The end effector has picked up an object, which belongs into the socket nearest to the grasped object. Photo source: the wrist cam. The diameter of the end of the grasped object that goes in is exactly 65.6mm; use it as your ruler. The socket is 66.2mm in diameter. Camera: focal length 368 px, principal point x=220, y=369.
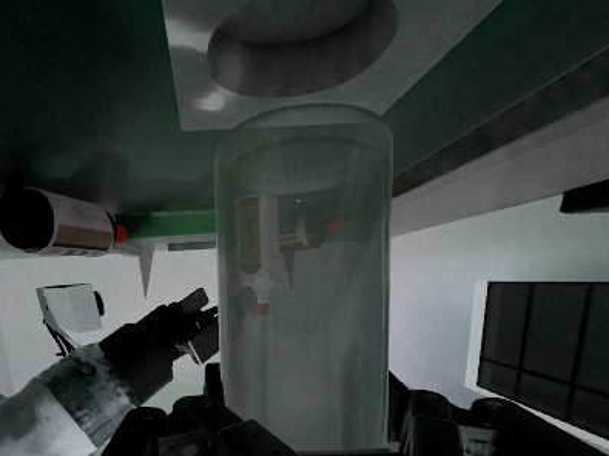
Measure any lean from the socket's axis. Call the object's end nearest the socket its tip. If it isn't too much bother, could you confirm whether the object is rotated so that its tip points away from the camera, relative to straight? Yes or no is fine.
Yes

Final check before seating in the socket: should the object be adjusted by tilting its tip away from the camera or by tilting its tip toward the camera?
It should be adjusted by tilting its tip 7° toward the camera.
